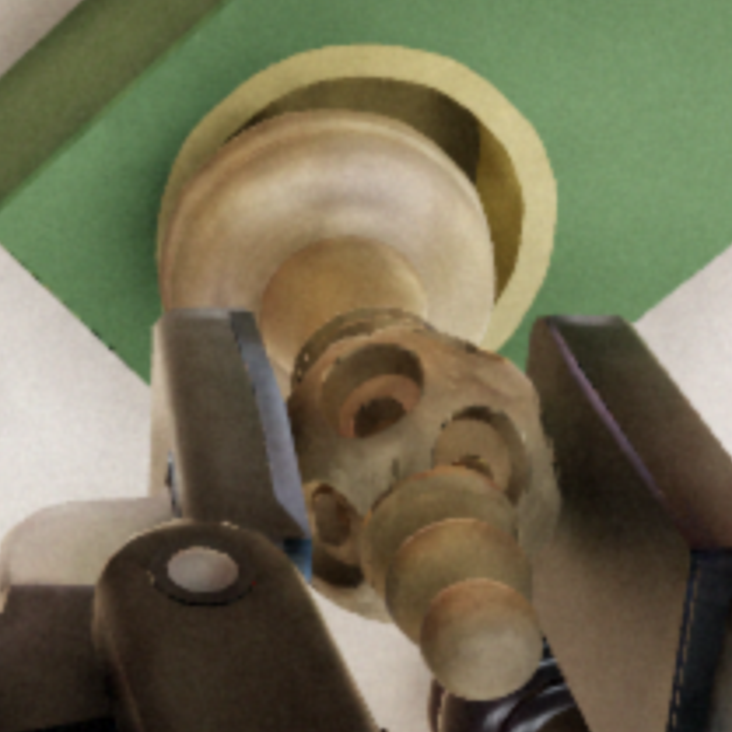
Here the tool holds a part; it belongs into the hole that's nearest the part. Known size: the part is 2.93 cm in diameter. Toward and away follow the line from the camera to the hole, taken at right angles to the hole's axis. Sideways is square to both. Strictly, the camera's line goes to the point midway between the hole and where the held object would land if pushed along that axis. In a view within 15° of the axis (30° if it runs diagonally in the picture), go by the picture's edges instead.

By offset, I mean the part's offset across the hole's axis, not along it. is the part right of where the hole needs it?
no
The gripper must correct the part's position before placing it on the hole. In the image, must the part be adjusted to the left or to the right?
To the right
